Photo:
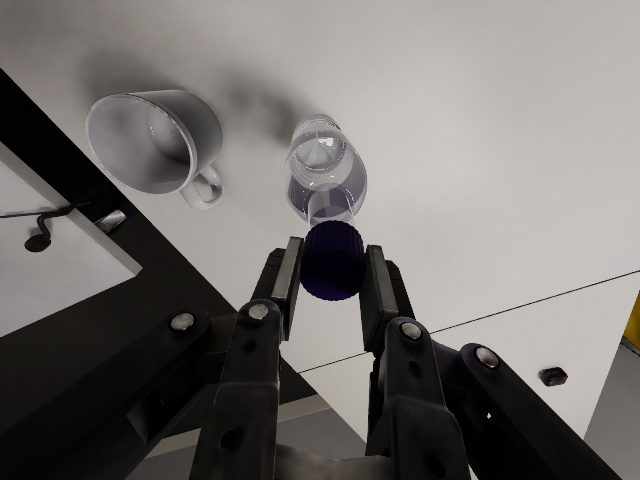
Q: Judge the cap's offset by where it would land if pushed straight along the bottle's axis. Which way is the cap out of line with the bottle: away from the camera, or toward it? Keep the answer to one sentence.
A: It is out of line away from the camera.
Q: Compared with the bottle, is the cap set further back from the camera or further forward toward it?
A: Further back
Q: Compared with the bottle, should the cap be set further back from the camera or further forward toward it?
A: Further forward
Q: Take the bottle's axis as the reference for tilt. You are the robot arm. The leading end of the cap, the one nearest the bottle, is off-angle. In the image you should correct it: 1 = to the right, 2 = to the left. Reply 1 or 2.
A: 2
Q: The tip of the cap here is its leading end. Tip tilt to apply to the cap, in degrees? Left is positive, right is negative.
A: +6°
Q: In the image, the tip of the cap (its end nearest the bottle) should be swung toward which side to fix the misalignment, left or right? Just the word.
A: left
